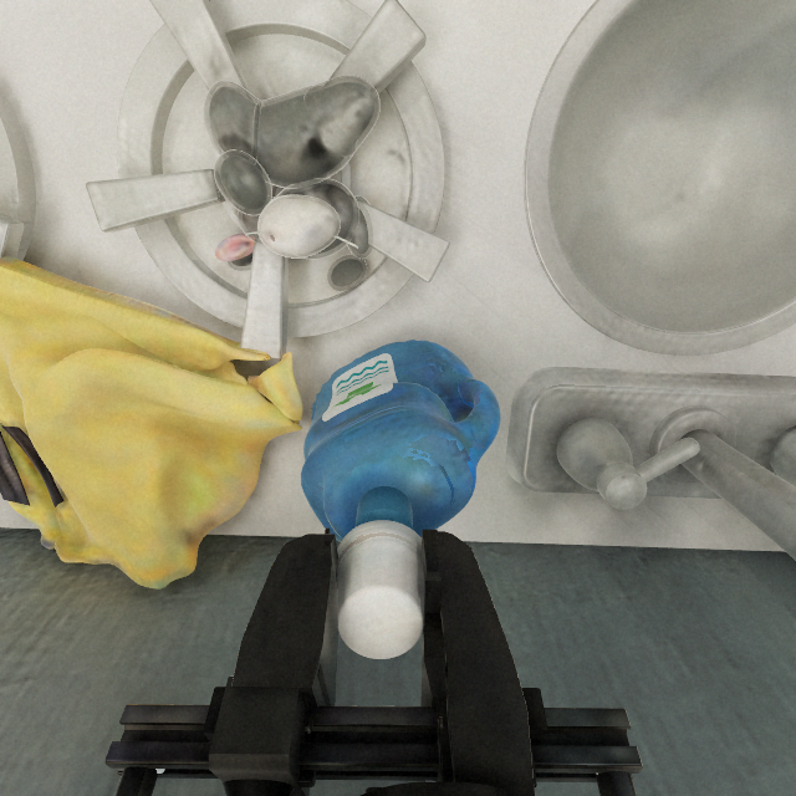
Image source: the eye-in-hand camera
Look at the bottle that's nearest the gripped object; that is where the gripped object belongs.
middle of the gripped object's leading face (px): (382, 562)
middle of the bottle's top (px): (383, 535)
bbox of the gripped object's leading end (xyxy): [335, 518, 430, 603]
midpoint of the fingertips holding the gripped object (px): (383, 550)
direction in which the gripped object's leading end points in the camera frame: [-0.01, -0.25, 0.97]
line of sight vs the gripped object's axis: 32.5°
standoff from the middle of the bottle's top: 1 mm
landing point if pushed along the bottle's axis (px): (382, 558)
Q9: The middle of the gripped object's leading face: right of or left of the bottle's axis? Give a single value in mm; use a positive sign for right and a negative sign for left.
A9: 0
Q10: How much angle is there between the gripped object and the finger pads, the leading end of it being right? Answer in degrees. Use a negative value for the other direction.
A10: -1.4
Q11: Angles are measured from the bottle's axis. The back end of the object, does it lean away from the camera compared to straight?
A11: No
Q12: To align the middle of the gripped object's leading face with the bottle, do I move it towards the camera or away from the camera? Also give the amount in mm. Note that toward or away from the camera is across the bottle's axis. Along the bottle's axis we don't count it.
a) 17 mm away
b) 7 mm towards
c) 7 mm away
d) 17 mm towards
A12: b
